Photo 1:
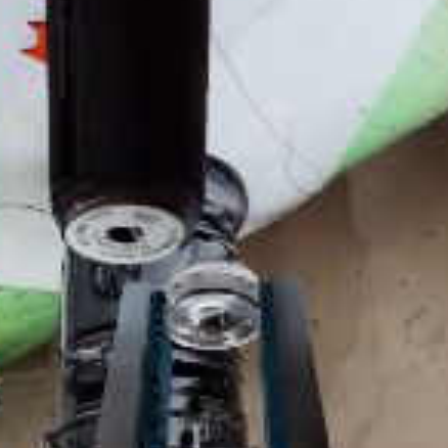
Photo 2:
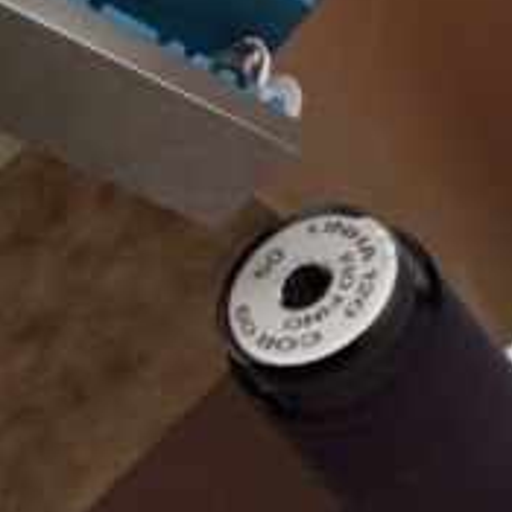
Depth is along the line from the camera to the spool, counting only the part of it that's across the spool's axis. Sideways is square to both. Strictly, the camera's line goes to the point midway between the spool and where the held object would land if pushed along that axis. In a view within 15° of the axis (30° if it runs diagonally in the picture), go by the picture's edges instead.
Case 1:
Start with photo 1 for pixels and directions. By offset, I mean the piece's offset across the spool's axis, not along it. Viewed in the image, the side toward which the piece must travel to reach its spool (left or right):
Left
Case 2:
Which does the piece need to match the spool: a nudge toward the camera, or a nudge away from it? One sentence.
It needs a nudge away from the camera.
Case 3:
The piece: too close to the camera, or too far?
Too close
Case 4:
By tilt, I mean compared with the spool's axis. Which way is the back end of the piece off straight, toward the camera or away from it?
Toward the camera, by 12°.
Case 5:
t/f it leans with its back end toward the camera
true
